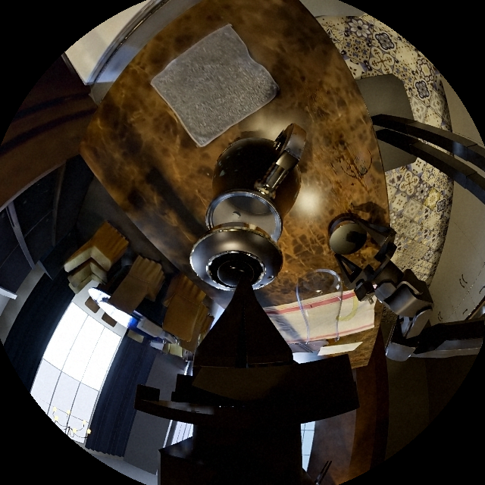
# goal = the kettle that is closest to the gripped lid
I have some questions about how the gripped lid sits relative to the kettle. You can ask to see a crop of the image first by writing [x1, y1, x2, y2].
[180, 140, 370, 330]
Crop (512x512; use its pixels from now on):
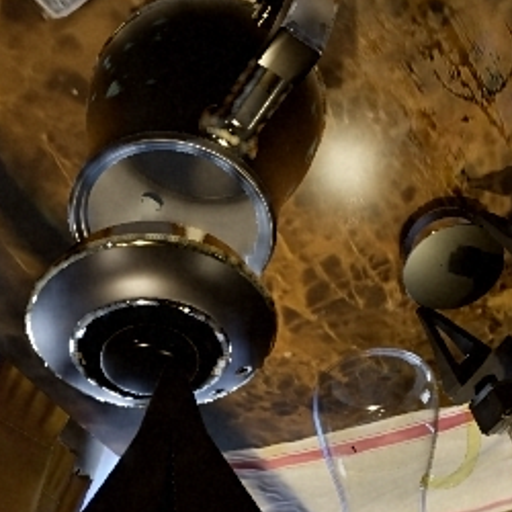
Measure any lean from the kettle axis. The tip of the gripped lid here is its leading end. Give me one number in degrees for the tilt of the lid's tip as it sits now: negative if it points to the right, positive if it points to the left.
+8.8°
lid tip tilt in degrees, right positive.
-8.8
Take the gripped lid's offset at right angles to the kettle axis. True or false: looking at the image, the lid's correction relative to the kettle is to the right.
False
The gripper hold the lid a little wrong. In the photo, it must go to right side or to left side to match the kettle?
Left side
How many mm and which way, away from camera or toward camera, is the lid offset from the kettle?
9.7 mm toward the camera.
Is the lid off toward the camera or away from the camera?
toward the camera
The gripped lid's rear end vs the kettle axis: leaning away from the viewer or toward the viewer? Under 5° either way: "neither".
neither
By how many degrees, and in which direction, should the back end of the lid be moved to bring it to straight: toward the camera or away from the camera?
2.1°, away from the camera
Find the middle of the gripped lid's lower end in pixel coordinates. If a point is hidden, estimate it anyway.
[152, 305]
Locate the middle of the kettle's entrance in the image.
[168, 233]
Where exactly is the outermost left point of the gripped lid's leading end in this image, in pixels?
[49, 286]
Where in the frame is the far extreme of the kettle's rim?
[149, 299]
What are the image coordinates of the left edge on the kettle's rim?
[74, 207]
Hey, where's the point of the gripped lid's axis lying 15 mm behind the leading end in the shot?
[150, 339]
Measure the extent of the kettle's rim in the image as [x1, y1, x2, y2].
[75, 144, 267, 304]
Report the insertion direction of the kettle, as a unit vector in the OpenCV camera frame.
[0.17, -0.66, 0.73]
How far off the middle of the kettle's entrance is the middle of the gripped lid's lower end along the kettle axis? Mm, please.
52.3 mm
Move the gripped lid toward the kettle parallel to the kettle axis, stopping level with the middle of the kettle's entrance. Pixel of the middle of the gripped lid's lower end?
[177, 217]
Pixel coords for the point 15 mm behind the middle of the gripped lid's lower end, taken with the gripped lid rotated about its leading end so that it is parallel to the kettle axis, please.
[143, 338]
